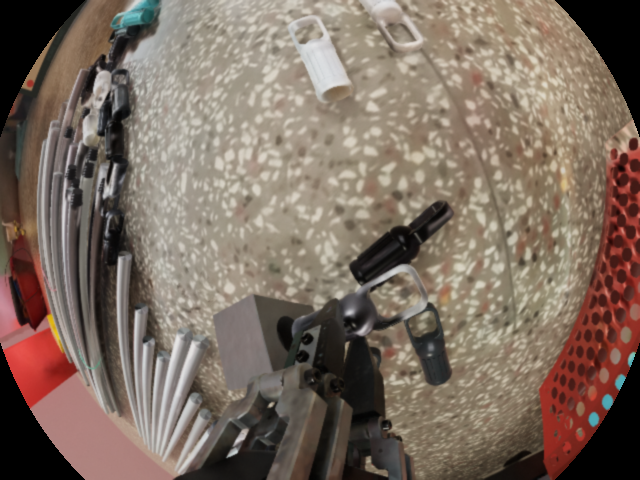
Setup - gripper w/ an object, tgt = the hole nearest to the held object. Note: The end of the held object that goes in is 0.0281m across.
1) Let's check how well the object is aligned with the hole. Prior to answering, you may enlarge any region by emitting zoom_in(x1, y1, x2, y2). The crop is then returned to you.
zoom_in(220, 210, 480, 470)
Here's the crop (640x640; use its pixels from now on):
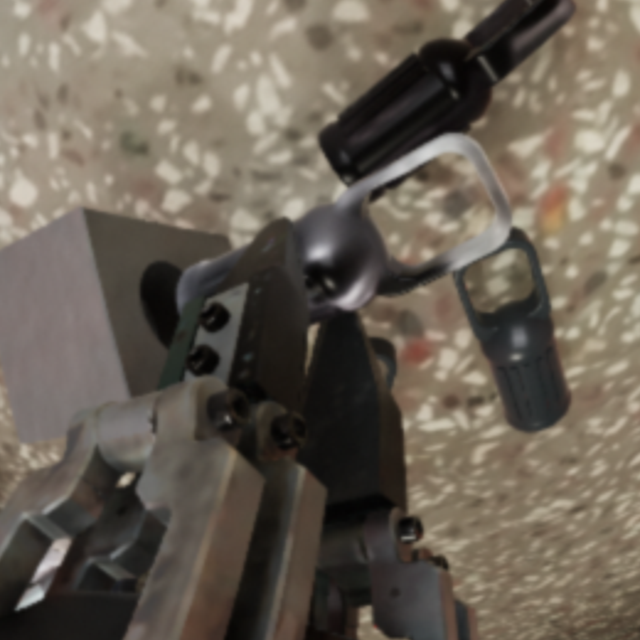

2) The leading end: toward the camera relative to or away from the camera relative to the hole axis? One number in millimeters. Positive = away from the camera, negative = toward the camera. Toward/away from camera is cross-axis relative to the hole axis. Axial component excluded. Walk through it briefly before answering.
Leading end at [210, 313], hole at [175, 308]
Gap along the axis ≈ 8.6 mm
Pushed straight in, it lands at [185, 322]
Its miss has a component of 3.7 px away from the camera
Scale that way ≈ 1.97 px/mm
Offset = 3.7 / 1.97 = 1.9 mm
=> 1.9

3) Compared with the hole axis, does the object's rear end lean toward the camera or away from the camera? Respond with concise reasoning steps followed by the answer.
If it were straight, the object would be seen about 60° from end-on
It's seen about 56° from end-on
Its rear end leans 60 - 56 = 4° toward the camera, so its leading end points away from the camera
=> Toward

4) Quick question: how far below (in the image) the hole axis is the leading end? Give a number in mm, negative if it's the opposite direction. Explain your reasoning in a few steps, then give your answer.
Leading end at [210, 313], hole at [175, 308]
Gap along the axis ≈ 8.6 mm
Pushed straight in, it lands at [185, 322]
Its miss has a component of 17.2 px down in the image
Scale that way ≈ 3.58 px/mm
Offset = 17.2 / 3.58 = 4.8 mm
=> 4.8

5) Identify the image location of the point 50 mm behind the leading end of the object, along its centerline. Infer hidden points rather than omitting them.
[375, 240]

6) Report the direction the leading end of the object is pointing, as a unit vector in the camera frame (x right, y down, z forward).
[-0.79, 0.51, 0.34]

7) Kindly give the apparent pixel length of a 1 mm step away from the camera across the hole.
2.0

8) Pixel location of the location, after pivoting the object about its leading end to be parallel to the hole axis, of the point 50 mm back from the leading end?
[378, 239]
